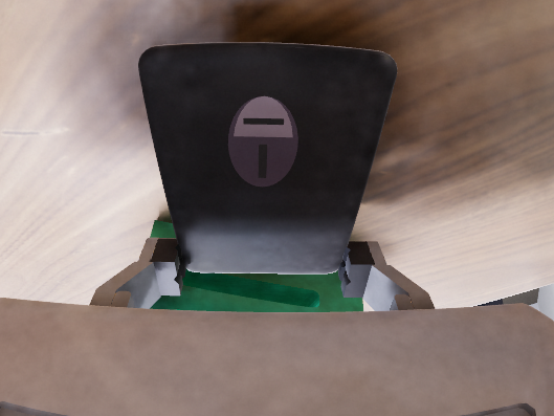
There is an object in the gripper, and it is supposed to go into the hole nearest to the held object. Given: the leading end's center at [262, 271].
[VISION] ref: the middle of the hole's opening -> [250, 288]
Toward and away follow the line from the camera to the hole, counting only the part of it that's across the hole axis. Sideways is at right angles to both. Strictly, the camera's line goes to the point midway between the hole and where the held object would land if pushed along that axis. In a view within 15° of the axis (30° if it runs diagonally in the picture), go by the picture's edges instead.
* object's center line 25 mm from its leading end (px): [263, 235]
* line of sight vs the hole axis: 28.5°
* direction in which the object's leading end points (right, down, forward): [-0.05, 0.61, 0.79]
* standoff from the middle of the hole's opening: 21.6 mm
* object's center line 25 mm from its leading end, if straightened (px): [280, 240]
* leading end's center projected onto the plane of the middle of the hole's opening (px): [250, 291]
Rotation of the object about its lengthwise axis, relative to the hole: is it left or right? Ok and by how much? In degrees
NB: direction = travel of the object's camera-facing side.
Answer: right, 2.9°
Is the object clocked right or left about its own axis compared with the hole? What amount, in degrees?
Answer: right, 2.9°
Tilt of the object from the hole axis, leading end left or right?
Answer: right
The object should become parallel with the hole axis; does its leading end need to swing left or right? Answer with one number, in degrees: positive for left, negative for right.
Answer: 15.2
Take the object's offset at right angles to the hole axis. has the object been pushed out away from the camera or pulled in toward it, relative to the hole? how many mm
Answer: pulled in toward the camera, 1.4 mm
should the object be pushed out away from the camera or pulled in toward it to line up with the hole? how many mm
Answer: pushed out away from the camera, 1.4 mm
